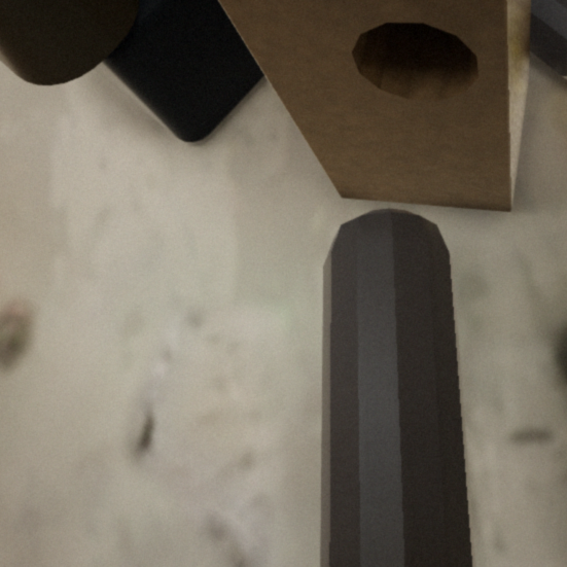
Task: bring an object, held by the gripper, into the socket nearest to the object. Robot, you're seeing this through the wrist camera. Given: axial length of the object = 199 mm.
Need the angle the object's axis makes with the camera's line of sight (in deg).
63°
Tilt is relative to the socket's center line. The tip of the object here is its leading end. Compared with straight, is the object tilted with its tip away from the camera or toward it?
It's tilted with its tip away from the camera.
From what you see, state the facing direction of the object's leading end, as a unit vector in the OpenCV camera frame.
[-0.05, -0.92, 0.39]
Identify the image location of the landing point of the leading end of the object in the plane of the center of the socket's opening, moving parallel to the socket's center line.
(413,78)
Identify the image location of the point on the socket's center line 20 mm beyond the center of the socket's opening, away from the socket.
(398,155)
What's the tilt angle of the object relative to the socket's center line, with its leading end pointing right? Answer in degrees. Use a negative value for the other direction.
-12
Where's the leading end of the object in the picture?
(386,222)
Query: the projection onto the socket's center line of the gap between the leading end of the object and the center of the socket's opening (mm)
32.0 mm
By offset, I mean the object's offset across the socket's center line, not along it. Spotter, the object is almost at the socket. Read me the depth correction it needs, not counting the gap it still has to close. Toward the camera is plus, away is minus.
+4.5 mm
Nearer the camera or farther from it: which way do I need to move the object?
Nearer the camera.
